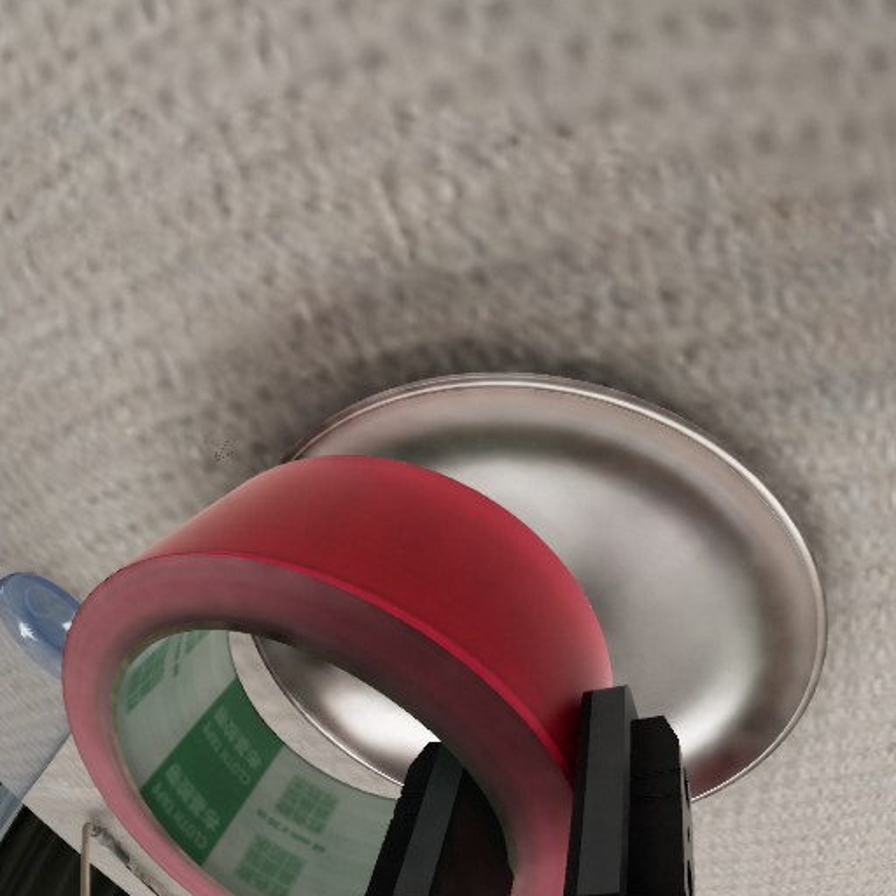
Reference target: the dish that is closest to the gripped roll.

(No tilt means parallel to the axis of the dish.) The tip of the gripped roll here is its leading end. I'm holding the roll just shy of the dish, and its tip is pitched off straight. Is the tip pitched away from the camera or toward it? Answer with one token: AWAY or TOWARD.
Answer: AWAY
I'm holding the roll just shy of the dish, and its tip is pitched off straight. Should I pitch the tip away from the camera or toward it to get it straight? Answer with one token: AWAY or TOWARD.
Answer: TOWARD
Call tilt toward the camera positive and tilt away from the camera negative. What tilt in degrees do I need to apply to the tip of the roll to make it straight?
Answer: +10°
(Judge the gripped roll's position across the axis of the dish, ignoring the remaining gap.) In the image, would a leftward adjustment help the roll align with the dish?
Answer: No
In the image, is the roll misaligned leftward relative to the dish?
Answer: Yes
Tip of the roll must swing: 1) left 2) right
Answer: 1
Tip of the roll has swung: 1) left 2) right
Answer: 2
